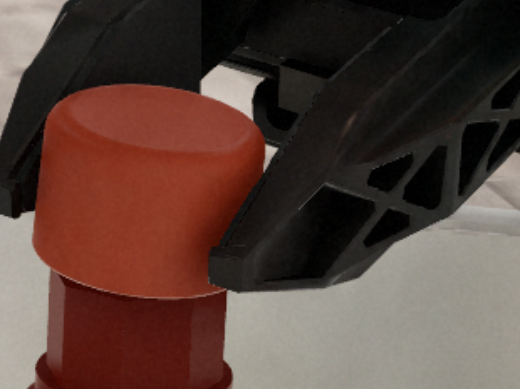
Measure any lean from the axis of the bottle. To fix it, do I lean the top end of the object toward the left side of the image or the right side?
Left side
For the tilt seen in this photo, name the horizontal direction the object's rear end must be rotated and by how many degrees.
Left, 4°
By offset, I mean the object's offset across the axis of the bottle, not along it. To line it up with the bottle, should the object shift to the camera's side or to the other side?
the other side
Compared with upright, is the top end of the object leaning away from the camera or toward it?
toward
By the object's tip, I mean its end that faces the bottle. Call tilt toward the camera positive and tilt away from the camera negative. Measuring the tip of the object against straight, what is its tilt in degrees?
-3°
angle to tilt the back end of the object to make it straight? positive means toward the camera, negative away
-3°
